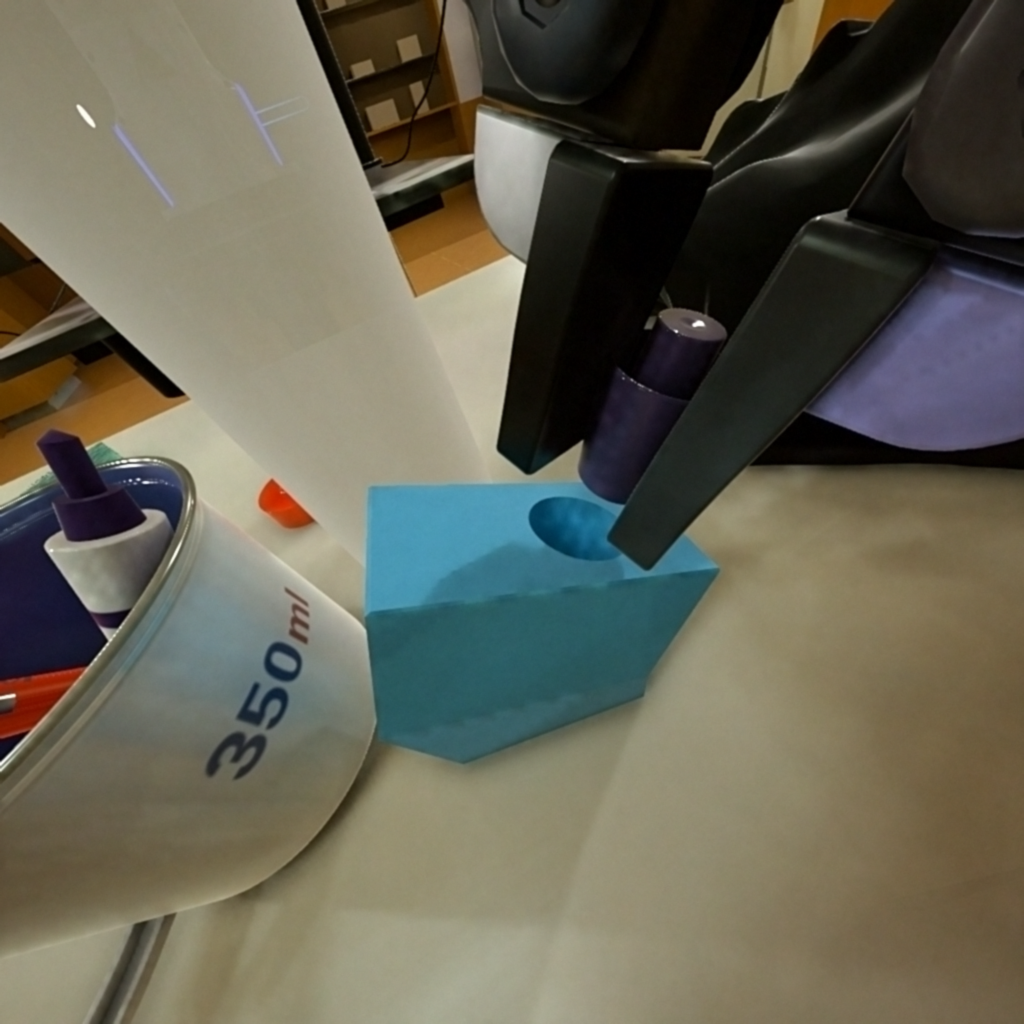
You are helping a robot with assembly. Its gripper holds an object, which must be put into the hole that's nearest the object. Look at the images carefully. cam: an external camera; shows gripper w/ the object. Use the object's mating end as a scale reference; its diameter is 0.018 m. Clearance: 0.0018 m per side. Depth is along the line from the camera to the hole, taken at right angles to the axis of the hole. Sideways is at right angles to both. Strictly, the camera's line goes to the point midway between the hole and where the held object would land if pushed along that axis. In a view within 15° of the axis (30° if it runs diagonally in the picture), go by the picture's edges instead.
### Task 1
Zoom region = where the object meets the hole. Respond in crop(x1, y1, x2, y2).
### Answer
crop(330, 150, 780, 600)
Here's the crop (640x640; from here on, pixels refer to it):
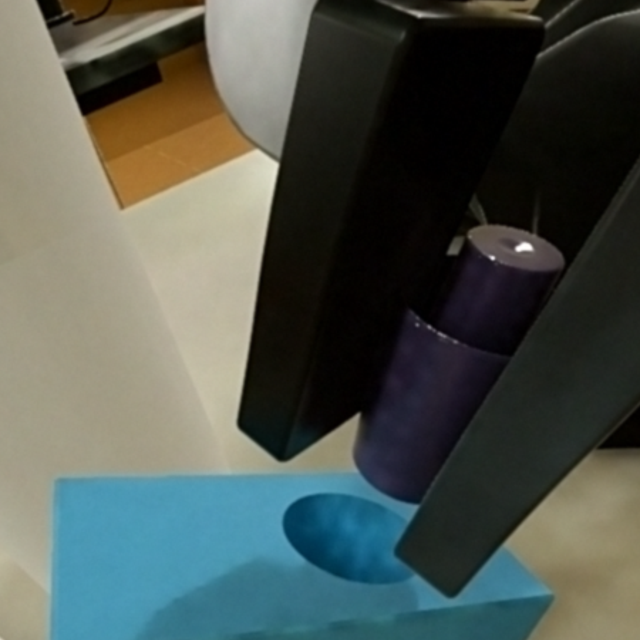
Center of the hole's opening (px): (353, 533)
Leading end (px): (407, 460)
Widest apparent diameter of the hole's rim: 149 px
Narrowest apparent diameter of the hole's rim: 82 px
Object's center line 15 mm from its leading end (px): (454, 368)
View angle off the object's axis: 48°
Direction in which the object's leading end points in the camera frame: [-0.11, 0.59, 0.80]
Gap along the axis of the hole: 13 mm
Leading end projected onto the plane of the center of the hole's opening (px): (378, 538)
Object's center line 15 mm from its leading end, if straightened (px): (449, 349)
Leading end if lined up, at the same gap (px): (380, 455)
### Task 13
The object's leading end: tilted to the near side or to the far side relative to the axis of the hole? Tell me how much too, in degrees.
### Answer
18° to the far side
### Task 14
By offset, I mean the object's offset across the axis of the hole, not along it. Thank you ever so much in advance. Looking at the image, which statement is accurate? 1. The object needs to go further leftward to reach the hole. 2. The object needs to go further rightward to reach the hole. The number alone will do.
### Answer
1
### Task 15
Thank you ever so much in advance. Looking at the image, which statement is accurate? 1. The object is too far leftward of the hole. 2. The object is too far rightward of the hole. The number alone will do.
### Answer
2
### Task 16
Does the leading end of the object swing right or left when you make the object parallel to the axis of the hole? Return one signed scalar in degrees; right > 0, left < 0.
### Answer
4
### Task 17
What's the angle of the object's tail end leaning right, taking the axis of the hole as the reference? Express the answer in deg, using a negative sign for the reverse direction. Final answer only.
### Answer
4
